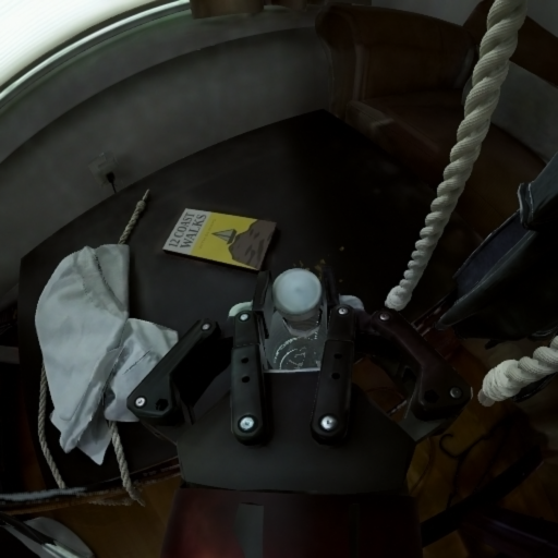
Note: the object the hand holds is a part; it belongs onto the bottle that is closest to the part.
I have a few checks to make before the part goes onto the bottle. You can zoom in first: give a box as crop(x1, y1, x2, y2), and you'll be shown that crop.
crop(240, 230, 360, 350)
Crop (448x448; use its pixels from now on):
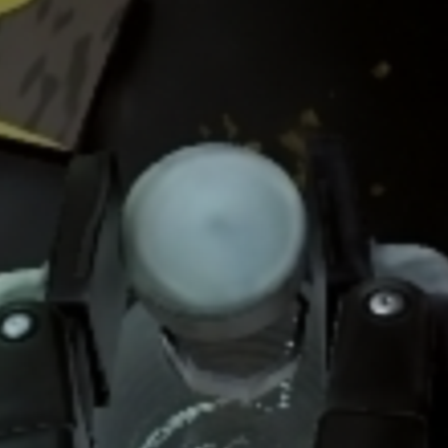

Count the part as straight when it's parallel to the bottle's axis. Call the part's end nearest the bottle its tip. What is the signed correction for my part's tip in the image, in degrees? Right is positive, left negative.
-5°

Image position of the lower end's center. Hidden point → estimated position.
[217, 254]

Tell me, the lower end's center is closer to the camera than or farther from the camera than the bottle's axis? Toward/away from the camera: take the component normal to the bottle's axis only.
Farther

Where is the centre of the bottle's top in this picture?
[235, 316]

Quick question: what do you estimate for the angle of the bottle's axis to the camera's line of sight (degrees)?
21

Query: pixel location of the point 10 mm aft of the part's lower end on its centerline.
[211, 230]

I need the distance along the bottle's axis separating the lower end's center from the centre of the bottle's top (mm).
3.1

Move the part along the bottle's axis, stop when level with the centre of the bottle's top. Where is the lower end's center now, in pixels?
[217, 262]

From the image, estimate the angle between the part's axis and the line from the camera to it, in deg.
23

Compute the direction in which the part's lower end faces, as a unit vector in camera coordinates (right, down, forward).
[0.16, 0.44, 0.89]

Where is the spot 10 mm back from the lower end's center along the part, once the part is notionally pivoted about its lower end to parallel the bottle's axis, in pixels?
[217, 227]
